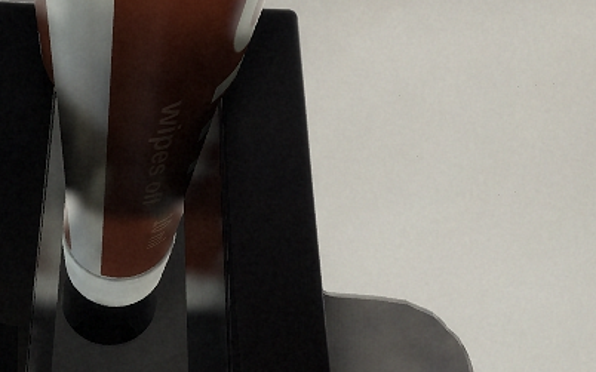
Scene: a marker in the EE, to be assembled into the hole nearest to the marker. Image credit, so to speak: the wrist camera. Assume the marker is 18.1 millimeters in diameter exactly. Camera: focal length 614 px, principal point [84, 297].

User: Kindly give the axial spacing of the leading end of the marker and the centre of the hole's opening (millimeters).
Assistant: 11.7 mm

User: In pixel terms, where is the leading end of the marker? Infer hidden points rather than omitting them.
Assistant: [114, 259]

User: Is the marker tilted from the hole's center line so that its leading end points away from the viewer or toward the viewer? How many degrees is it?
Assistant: away, 6°

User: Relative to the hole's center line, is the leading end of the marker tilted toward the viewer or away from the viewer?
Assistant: away

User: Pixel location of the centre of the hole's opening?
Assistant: [109, 299]

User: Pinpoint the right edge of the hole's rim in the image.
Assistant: [156, 304]

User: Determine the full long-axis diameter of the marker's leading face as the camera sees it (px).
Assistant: 98 px

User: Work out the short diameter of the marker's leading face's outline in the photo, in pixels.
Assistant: 93 px

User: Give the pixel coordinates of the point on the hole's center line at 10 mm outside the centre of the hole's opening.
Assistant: [110, 280]

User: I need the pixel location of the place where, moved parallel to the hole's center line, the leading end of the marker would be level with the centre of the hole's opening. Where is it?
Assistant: [112, 282]

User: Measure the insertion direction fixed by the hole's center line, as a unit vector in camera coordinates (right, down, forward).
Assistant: [0.00, 0.34, 0.94]

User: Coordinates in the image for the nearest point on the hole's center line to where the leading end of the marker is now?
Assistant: [111, 277]

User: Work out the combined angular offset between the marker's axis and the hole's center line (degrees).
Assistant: 6°
